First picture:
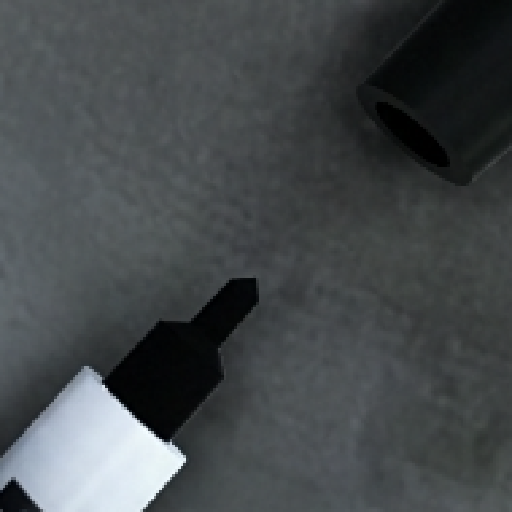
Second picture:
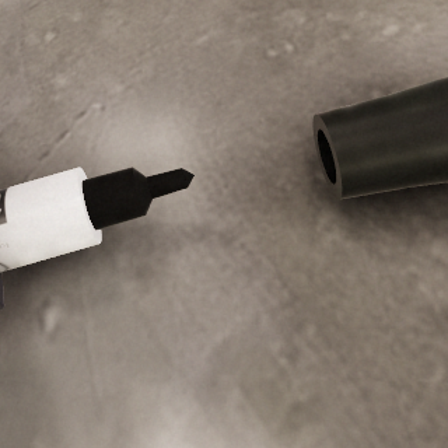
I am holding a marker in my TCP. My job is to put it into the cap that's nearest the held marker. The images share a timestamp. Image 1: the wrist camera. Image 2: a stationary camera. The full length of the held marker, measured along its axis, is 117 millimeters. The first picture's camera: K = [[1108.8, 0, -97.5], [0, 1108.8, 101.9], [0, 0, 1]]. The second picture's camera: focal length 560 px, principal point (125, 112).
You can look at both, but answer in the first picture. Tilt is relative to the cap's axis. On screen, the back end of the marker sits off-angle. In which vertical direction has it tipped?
Down

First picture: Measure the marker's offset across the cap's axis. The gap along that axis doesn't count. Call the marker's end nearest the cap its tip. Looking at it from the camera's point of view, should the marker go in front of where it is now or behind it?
behind

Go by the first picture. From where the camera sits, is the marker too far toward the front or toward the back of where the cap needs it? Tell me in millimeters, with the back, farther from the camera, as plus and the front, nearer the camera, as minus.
-2.3 mm
